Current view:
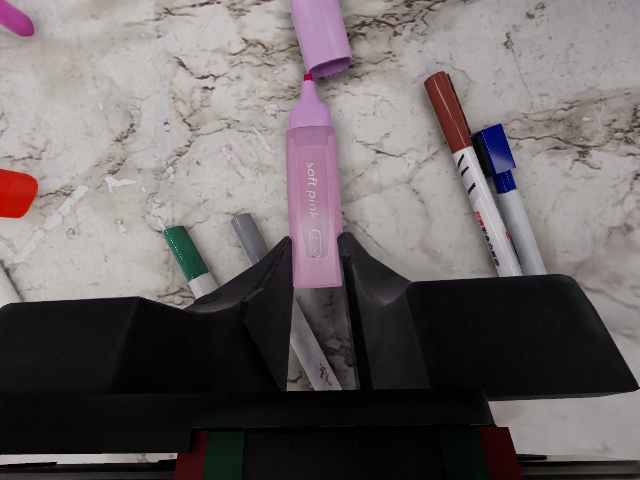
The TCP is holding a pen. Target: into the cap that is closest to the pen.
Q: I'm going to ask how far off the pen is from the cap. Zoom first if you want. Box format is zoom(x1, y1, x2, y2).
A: zoom(230, 30, 390, 190)
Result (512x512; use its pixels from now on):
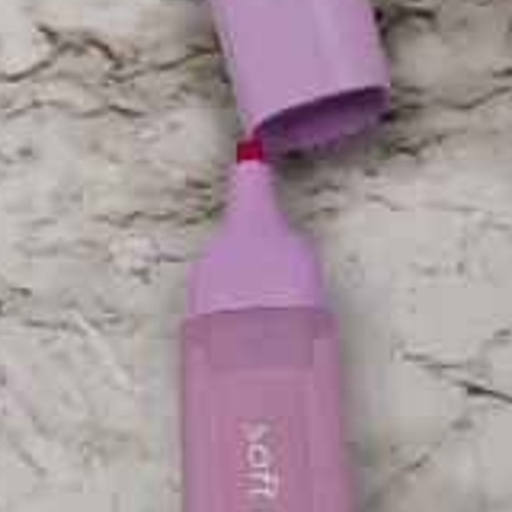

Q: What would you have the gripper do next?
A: Swing the pen's rear end 11.1° to the right and 9.3° further from the camera, pivoting on its leading end. Shift the pen 1.18 cm to the right and 0.33 cm further from the camera. Then guide it straight in.
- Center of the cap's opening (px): x=321, y=121
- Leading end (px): x=248, y=139
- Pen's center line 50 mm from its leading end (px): x=264, y=445
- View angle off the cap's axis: 64.8°
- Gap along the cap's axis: 0.05 cm
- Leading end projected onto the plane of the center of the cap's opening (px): x=248, y=136
